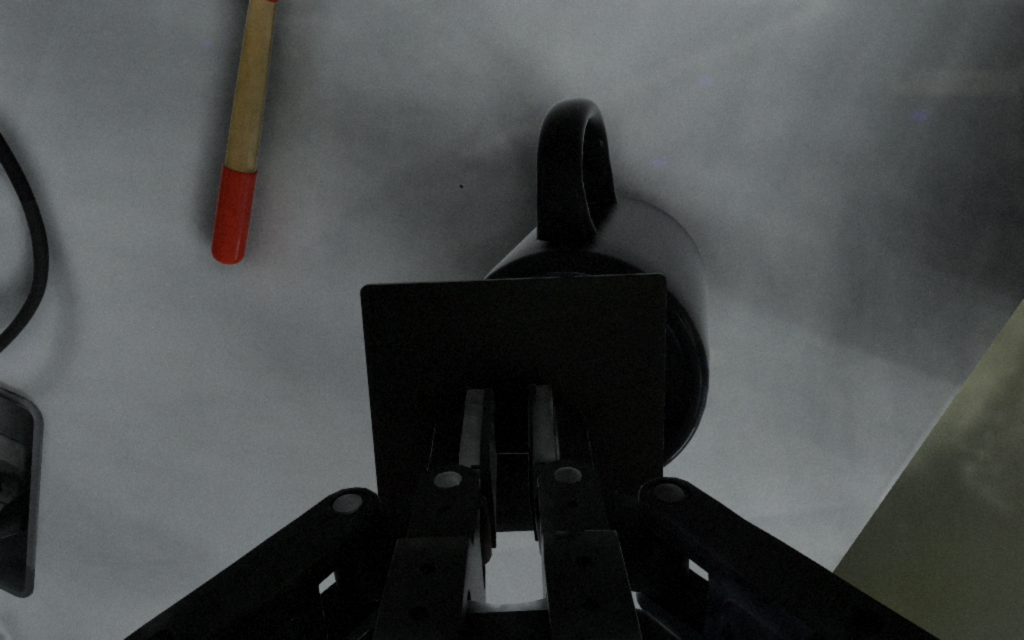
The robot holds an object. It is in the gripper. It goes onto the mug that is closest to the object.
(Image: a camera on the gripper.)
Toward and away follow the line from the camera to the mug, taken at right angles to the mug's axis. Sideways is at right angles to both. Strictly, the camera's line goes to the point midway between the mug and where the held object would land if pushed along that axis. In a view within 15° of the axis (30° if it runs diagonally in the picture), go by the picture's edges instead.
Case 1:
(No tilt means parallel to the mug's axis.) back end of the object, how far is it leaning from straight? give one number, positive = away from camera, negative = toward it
-12°

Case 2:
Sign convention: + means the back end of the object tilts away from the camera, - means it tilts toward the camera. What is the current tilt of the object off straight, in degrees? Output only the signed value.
-12

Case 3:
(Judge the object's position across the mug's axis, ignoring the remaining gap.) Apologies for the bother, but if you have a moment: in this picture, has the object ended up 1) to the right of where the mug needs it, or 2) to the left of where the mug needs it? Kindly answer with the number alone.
2

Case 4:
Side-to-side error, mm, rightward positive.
-9 mm

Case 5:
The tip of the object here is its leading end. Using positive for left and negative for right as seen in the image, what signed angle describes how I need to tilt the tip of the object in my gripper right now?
-12°

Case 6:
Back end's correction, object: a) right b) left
b

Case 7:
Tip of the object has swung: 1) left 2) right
1
